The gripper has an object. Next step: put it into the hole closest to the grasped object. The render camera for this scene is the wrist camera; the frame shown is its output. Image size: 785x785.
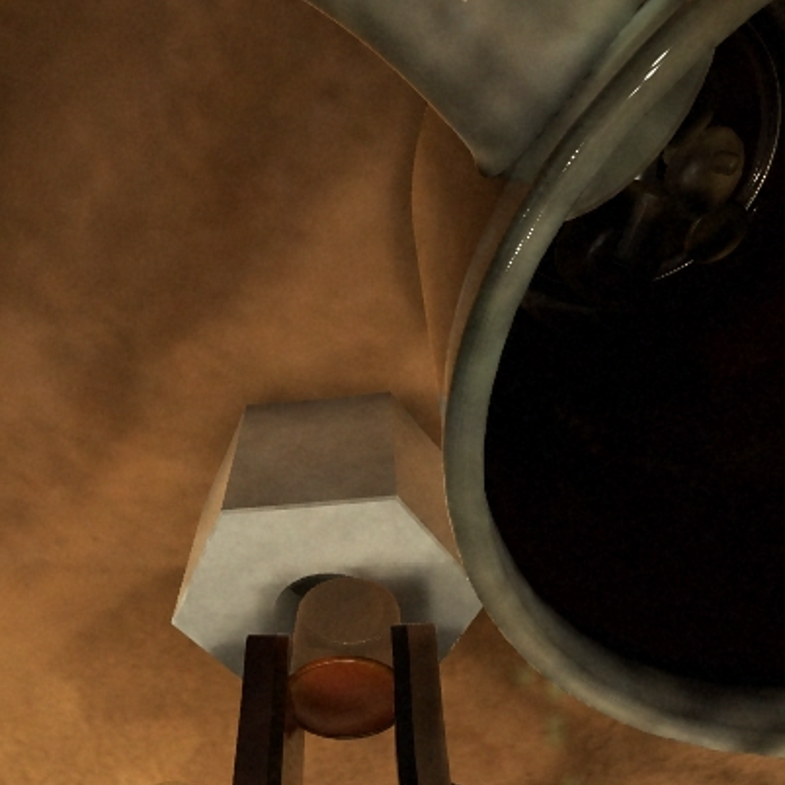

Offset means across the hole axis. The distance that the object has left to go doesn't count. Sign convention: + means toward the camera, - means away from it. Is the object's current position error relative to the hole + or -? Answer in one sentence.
The error is +.
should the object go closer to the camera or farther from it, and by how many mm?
farther from the camera, 2 mm
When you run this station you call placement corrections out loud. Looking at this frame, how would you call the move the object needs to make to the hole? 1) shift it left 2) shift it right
1
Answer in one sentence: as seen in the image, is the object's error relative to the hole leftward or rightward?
Its error is rightward.
